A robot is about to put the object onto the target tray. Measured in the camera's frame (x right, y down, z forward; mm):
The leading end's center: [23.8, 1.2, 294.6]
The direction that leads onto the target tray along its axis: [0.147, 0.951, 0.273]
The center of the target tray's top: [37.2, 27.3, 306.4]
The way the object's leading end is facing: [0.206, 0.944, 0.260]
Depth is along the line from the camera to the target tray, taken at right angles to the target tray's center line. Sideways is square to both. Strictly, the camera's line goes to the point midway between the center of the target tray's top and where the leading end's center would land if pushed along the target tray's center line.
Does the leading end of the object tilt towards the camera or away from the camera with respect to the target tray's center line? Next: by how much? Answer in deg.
0 degrees
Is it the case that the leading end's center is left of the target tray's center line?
yes
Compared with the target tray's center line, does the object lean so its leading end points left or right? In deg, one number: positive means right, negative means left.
3
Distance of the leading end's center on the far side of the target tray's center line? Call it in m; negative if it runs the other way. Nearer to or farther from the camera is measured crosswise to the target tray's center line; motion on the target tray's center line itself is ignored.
-0.0046
